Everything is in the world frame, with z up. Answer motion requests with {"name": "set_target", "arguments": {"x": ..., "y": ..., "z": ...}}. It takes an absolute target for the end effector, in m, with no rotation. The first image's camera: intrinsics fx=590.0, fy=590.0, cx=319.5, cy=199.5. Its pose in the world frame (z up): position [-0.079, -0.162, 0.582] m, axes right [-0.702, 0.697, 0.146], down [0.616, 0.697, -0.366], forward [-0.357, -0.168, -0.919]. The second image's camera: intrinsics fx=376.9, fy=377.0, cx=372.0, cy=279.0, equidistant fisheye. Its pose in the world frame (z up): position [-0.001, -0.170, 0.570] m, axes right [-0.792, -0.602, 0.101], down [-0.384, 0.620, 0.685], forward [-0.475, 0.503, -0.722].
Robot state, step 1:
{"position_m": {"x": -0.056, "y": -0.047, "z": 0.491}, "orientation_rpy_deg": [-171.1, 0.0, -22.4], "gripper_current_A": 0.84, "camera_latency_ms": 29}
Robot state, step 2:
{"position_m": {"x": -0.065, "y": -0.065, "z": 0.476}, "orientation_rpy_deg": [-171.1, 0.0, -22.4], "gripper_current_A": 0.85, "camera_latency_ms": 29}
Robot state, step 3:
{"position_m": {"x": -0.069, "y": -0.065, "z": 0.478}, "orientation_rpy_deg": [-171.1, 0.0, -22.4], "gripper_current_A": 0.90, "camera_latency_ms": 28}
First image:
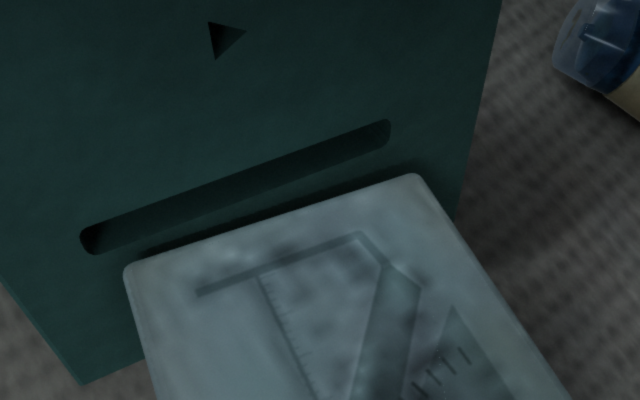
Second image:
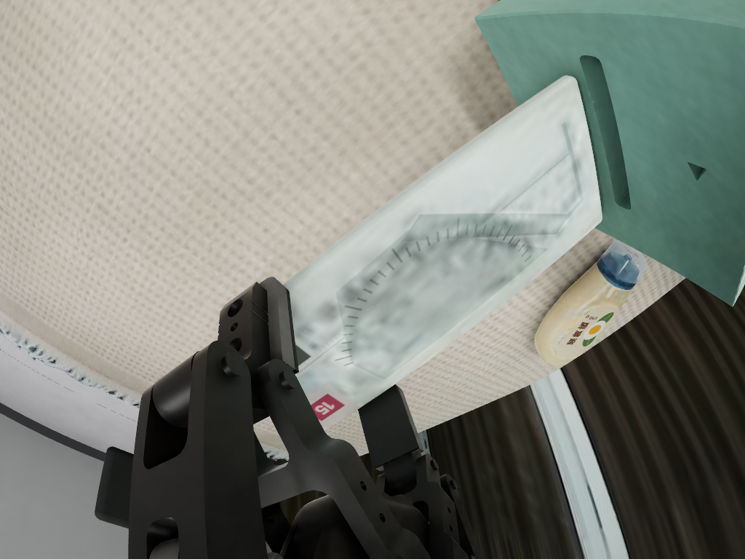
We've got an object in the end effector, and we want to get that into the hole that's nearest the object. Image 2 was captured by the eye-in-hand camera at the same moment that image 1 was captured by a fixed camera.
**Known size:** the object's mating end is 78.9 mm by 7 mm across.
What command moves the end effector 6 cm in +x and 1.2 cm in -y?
{"name": "set_target", "arguments": {"x": -0.009, "y": -0.077, "z": 0.478}}
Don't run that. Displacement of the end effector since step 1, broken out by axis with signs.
{"x": -0.013, "y": -0.018, "z": -0.013}
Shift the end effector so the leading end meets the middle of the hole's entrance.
{"name": "set_target", "arguments": {"x": -0.069, "y": -0.076, "z": 0.482}}
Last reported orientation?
[-171.1, 0.0, -22.4]
